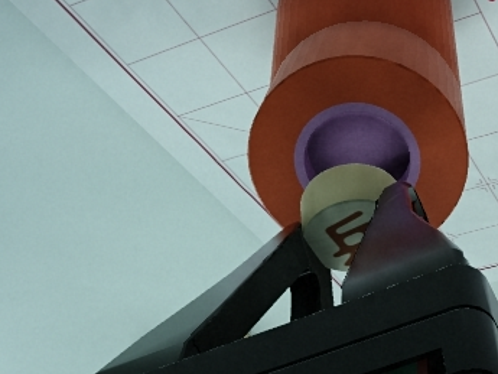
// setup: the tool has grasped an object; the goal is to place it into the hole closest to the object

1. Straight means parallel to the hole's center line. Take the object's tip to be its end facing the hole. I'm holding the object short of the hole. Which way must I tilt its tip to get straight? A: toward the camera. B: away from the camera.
B

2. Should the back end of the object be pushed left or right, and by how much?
Left, 11°

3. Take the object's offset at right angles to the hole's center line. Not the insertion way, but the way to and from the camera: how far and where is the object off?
3.3 mm too far from the camera
